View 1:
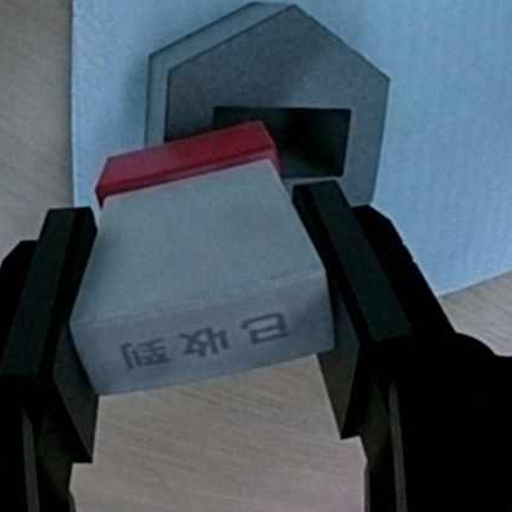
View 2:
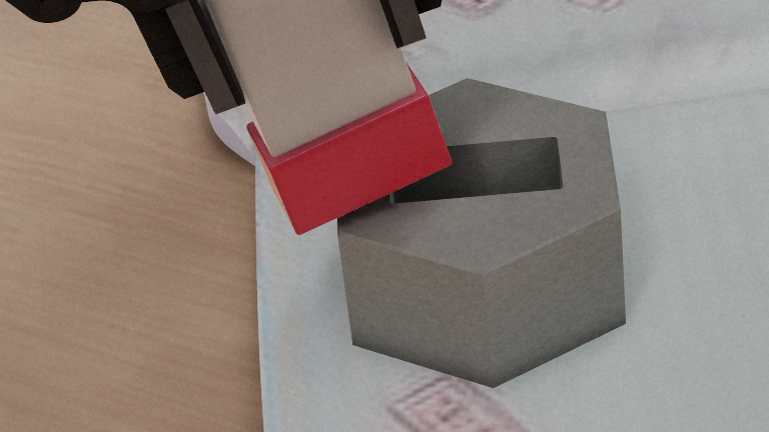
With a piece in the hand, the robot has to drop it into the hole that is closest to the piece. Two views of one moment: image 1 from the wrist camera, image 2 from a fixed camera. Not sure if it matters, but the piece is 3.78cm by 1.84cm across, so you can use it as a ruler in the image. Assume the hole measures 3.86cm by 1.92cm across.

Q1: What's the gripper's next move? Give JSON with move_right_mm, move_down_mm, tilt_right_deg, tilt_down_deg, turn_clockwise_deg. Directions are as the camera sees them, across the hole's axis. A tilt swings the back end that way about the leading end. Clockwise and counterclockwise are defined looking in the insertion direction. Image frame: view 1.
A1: {"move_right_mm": 25.2, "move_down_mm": -4.6, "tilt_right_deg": 11, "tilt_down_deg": -1, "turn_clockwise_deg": 18}

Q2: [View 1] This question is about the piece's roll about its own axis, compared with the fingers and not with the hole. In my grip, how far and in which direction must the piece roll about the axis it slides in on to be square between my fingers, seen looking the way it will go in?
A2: 8° clockwise

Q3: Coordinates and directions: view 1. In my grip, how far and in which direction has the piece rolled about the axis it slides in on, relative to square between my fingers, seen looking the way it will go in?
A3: 8° counterclockwise
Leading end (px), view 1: (191, 173)
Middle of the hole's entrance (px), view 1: (282, 143)
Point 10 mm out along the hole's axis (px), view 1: (298, 154)
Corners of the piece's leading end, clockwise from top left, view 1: (105, 156), (260, 118), (275, 189), (126, 224)
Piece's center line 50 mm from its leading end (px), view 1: (200, 284)
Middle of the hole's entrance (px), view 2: (474, 169)
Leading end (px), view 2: (362, 178)
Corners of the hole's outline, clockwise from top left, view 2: (387, 151), (557, 136), (563, 188), (389, 203)
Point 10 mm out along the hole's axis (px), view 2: (471, 134)
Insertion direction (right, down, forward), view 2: [0.09, 0.77, 0.63]
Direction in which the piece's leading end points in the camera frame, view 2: [0.28, 0.72, 0.64]
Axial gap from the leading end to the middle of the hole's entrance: 5 mm
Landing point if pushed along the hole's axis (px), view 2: (365, 196)
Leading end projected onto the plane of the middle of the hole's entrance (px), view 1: (187, 167)
